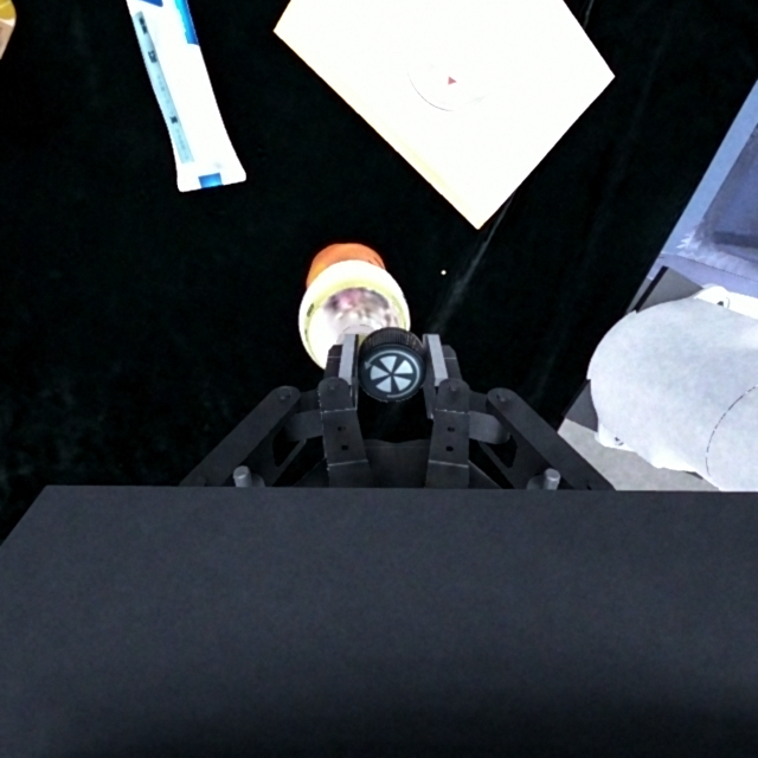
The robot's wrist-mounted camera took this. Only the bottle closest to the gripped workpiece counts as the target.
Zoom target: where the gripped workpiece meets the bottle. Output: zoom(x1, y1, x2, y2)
zoom(260, 230, 460, 430)
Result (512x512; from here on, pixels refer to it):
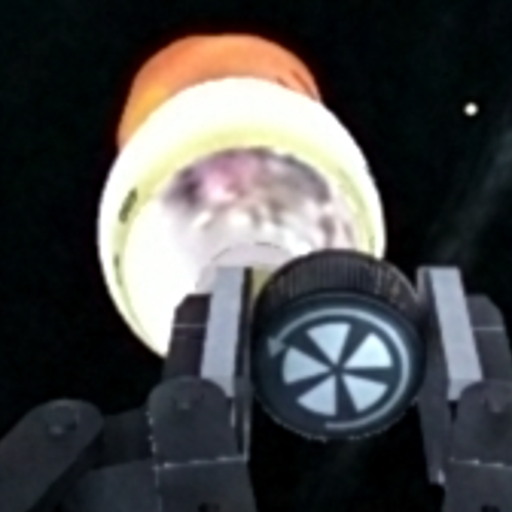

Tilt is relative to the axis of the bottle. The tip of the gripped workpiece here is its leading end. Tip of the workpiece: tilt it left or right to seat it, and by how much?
Left by 8°

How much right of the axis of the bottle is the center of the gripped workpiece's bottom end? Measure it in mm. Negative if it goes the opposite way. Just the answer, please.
13.9
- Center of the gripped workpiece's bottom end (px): (335, 324)
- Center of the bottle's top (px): (258, 323)
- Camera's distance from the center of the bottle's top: 22.3 cm
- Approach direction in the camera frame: [-0.10, -0.39, 0.92]
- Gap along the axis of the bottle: 9.1 mm
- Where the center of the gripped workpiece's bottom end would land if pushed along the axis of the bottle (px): (330, 308)
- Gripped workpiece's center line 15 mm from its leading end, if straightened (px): (346, 353)
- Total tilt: 11°
